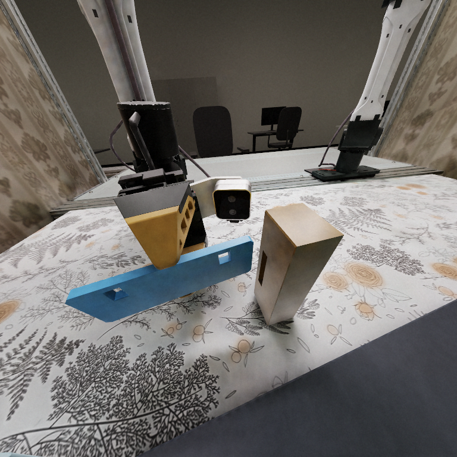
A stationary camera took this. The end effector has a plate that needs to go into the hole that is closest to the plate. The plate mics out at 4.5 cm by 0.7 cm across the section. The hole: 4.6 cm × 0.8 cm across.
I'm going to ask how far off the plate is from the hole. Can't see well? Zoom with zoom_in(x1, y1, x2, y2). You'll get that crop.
zoom_in(70, 160, 330, 420)
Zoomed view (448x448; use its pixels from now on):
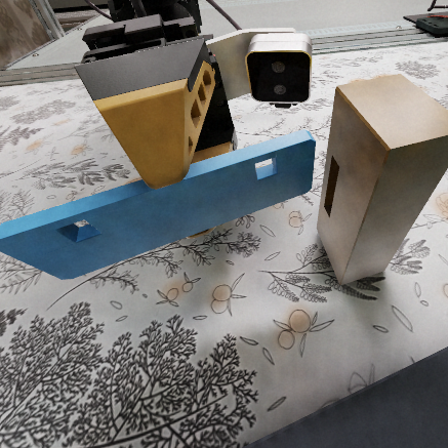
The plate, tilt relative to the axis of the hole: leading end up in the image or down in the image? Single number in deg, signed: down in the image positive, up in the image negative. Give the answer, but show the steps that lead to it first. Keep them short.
Leading end at [310, 162]
50 mm back along its center line: [213, 195]
If it were straight, that would be at [211, 186]
The difference has a component of 9.6 px down in the image
At about 2.19 px/mm, that's 9.6 / 2.19 = 4.4 mm
Its back end leans asin(4.4 / 50) = 5° that way, so its leading end points up in the image
Answer: -5
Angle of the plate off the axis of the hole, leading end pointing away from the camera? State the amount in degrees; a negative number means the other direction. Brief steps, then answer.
If it were straight, the plate would be seen about 74° from end-on
It's seen about 73° from end-on
Its back end leans 74 - 73 = 1° closer to the camera, so its leading end points farther from the camera
Answer: 1
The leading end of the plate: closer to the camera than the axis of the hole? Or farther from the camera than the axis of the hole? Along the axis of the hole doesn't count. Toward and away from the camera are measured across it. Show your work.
Leading end at [310, 162], hole at [330, 189]
Gap along the axis ≈ 9.1 mm
Pushed straight in, it lands at [327, 158]
Its miss has a component of 6.0 px closer to the camera
Scale that way ≈ 0.63 px/mm
Offset = 6.0 / 0.63 = 9.5 mm
Answer: Closer
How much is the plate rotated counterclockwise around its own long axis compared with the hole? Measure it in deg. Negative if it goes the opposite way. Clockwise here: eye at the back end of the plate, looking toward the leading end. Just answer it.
-4
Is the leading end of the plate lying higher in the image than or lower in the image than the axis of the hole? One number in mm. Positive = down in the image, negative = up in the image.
-15.5
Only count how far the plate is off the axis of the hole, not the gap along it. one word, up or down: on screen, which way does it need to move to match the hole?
down
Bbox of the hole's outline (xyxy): [323, 154, 339, 218]
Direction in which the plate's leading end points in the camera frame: [0.94, -0.28, 0.21]
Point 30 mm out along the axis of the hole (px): [276, 203]
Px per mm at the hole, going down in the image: 2.0
